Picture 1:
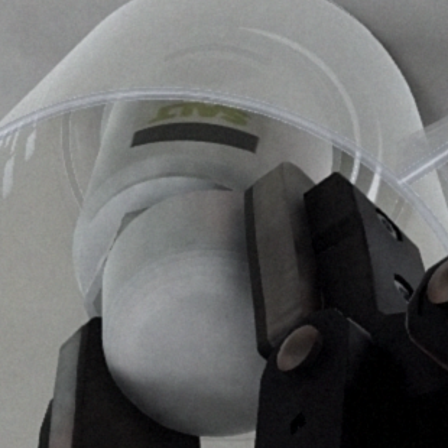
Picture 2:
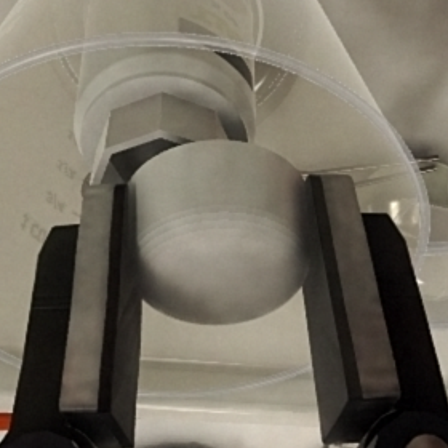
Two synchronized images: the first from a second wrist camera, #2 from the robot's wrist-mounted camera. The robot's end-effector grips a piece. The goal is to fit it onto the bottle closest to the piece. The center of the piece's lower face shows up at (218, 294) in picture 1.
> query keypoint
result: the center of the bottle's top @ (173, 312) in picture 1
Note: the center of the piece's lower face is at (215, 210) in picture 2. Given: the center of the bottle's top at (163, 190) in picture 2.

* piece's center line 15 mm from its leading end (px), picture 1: (212, 354)
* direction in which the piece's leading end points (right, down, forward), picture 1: [0.03, -0.50, 0.87]
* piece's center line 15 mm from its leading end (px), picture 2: (219, 282)
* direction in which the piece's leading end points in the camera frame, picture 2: [-0.04, -0.77, 0.64]
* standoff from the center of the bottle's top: 5.1 mm
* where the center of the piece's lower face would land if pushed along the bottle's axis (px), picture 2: (214, 190)
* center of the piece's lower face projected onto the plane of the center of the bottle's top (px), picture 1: (222, 277)
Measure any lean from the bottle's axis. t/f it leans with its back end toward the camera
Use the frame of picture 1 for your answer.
false
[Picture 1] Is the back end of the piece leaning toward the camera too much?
No
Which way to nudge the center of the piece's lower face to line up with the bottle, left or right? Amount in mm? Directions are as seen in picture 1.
left, 5.6 mm
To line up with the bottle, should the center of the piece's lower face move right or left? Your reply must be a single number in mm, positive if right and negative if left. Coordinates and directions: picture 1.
-5.6
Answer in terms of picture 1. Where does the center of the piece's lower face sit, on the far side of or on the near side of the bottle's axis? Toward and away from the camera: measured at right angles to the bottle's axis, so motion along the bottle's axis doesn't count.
near side
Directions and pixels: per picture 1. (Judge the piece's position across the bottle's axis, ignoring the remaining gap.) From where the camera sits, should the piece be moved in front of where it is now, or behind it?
behind
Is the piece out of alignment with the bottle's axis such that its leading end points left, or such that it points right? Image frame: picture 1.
left
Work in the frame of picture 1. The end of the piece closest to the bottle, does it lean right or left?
It leans left.
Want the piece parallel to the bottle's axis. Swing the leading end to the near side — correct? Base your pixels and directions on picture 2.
no
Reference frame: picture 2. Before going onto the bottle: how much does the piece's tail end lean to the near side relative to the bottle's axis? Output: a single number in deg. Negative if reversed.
-4
